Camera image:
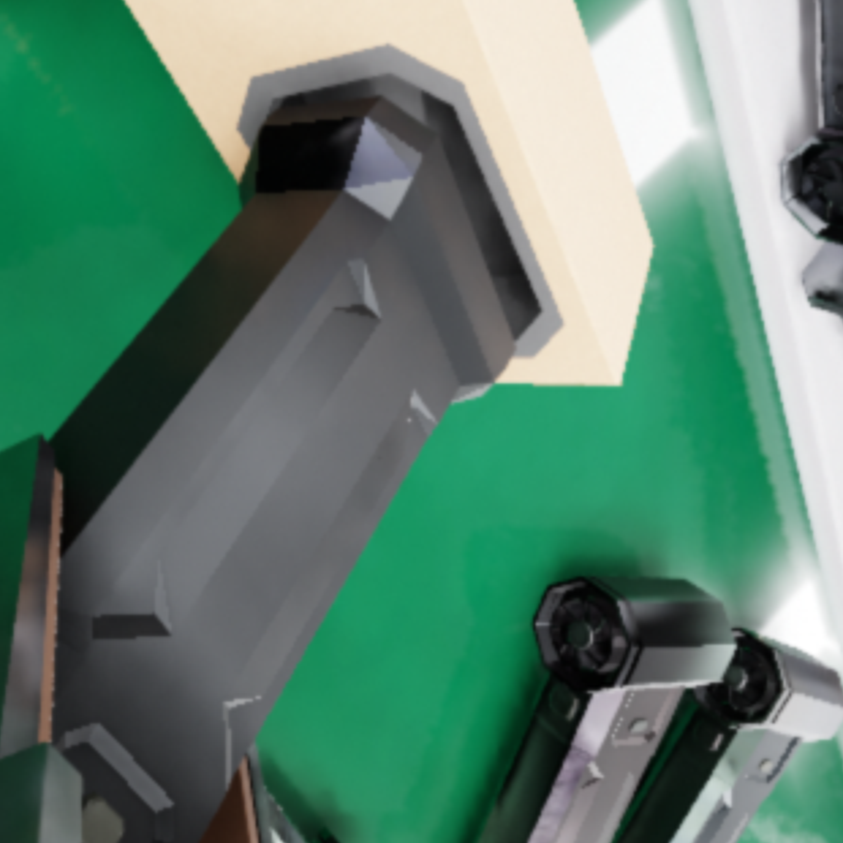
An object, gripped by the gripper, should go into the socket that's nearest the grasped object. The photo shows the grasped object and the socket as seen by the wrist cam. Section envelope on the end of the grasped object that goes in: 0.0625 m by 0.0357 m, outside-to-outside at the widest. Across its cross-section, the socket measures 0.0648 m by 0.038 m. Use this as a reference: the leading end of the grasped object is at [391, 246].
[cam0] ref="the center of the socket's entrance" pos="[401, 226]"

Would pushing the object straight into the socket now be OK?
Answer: Not yet. Tilt the object's rear end 8 degrees right, pivoting on its leading end. Then push it straight in.
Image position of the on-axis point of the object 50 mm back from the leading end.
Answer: [250, 448]
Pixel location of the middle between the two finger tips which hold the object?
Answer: [107, 608]
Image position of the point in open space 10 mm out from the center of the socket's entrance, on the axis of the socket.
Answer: [384, 265]
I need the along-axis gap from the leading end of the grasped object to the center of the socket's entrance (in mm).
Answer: 5.2 mm
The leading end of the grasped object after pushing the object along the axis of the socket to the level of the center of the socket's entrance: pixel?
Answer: [399, 226]
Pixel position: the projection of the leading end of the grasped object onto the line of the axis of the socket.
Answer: [392, 246]
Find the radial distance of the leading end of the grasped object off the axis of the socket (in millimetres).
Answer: 0.3 mm
